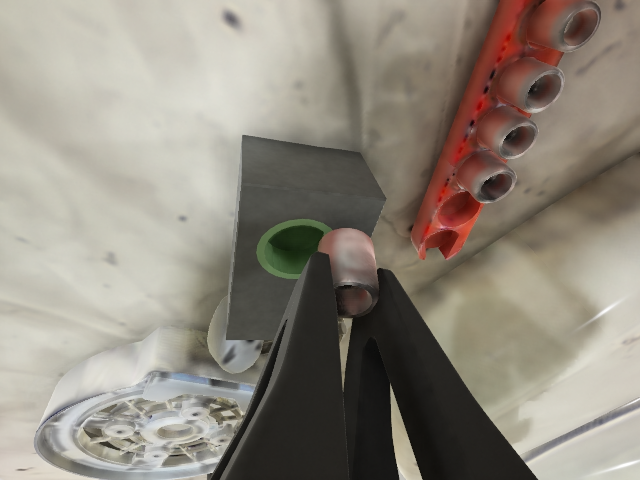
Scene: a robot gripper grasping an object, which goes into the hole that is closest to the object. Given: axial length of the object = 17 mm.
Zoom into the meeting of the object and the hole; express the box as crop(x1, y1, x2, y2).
crop(240, 140, 470, 370)
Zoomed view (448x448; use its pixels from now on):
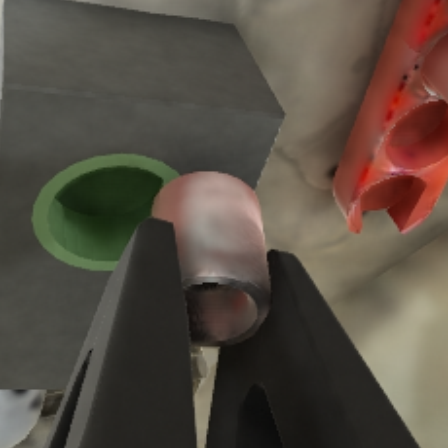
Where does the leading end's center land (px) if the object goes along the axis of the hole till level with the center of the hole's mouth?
x=194, y=180
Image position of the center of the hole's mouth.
x=114, y=216
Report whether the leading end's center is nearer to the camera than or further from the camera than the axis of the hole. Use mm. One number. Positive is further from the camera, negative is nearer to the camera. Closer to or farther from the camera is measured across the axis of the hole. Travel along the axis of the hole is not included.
-2.8
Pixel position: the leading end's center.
x=205, y=212
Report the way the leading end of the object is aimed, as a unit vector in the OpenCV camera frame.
[0.01, -0.65, 0.76]
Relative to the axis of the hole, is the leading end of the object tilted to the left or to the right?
Right
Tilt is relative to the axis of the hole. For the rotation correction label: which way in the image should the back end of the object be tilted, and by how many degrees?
Right, 10°
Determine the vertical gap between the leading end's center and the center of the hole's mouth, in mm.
6.7 mm
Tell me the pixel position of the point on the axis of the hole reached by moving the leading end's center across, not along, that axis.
x=120, y=250
